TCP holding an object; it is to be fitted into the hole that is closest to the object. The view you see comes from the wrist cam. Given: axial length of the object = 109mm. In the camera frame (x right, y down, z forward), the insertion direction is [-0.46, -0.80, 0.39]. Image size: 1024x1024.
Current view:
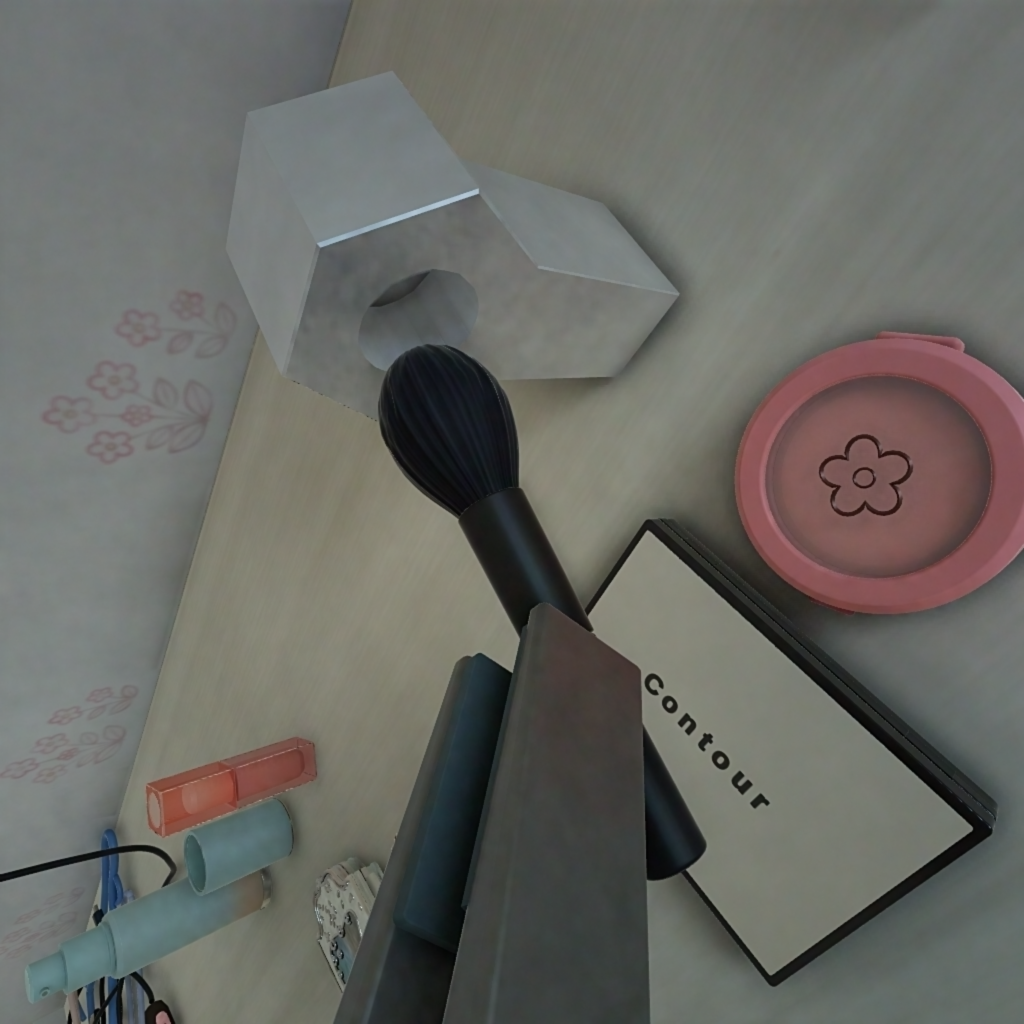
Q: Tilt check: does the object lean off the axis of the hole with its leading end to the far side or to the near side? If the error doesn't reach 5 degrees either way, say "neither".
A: near side

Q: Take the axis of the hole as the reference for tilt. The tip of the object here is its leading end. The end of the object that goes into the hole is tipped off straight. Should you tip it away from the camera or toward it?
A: away

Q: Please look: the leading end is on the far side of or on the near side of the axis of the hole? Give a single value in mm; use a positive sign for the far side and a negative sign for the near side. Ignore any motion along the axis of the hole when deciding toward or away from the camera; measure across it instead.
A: 2.1

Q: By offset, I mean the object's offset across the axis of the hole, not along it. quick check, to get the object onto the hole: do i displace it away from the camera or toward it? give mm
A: toward the camera, 2.1 mm
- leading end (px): [413, 357]
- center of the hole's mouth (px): [420, 324]
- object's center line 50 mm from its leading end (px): [517, 558]
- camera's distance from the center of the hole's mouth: 14.3 cm
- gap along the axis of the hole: 4.9 mm
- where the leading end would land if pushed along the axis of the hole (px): [404, 342]
